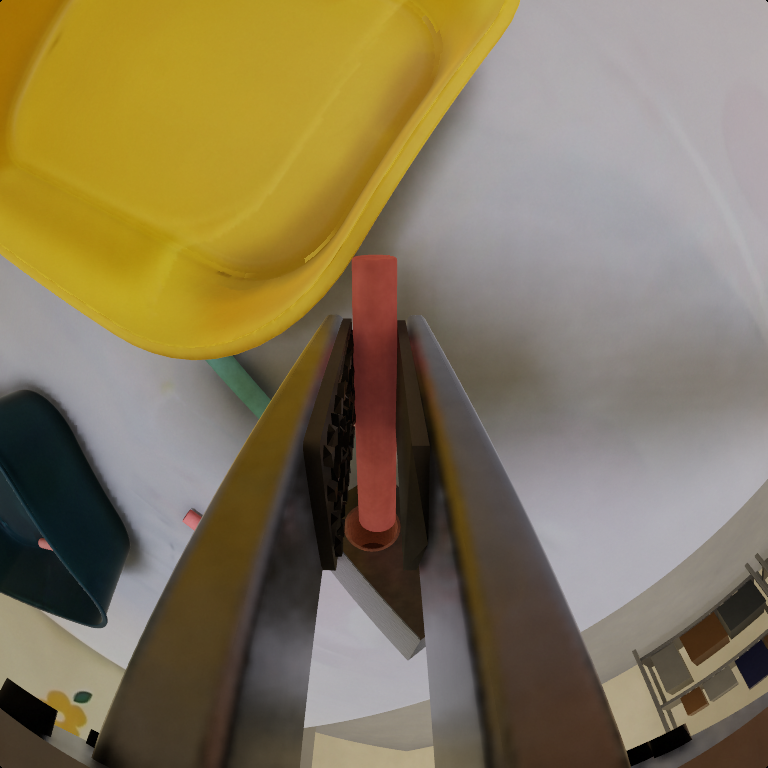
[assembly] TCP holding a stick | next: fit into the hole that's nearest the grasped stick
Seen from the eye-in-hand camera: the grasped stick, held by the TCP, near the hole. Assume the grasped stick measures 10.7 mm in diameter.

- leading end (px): [377, 519]
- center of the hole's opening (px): [372, 526]
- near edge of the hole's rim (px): [372, 548]
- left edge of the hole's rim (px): [346, 526]
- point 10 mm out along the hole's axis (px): [371, 509]
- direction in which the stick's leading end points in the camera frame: [0.00, 0.90, 0.44]
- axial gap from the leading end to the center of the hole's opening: 0.3 cm
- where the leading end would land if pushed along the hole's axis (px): [377, 523]
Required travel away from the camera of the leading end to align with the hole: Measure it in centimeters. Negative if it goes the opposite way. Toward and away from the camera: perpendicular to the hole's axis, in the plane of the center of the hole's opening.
-0.1
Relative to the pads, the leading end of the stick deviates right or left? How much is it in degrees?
0°
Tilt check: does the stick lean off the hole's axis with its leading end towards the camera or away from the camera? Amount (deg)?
towards, 14°
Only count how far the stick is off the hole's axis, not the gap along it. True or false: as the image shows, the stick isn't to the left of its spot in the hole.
True
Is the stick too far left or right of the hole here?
right
